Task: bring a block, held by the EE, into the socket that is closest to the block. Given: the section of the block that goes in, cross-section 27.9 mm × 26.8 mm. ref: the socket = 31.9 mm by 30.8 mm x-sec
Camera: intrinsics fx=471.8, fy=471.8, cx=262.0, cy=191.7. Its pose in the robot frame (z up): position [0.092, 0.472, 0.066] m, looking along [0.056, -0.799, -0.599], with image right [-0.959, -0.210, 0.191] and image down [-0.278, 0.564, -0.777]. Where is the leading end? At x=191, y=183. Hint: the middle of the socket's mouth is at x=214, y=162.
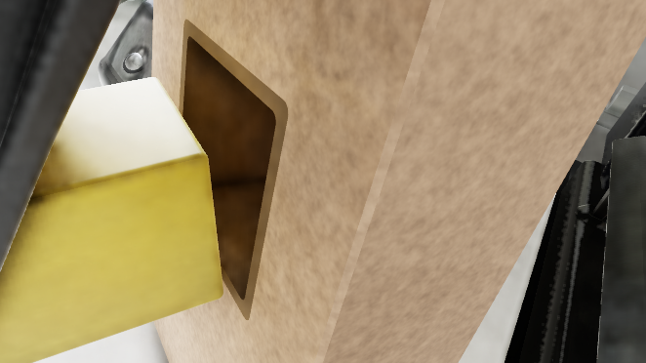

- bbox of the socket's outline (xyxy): [177, 33, 277, 303]
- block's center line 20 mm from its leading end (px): x=61, y=217
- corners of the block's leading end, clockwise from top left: x=157, y=73, x=210, y=154, x=226, y=299, x=179, y=200
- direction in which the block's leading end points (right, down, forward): [0.92, -0.26, 0.30]
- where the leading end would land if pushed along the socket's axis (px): x=208, y=181
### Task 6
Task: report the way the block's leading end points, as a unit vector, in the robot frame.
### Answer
[-0.79, -0.58, 0.20]
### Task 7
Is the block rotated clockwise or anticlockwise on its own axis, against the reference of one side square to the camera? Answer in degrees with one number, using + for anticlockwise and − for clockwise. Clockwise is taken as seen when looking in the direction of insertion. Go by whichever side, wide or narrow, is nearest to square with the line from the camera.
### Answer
-36
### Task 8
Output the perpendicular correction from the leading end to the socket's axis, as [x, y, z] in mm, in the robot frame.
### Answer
[-0.7, 0.8, 4.4]
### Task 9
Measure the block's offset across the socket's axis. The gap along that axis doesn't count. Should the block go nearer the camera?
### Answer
Yes
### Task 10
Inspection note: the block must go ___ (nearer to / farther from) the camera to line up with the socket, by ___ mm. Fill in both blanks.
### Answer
Nearer to, 4 mm
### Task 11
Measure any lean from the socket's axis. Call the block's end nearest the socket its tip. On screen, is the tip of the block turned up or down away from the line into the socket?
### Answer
up
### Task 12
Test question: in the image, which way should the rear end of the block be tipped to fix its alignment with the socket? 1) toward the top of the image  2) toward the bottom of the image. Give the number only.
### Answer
1
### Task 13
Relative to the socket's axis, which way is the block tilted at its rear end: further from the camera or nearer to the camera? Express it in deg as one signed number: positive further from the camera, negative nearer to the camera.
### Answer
9
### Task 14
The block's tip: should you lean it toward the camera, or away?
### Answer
away
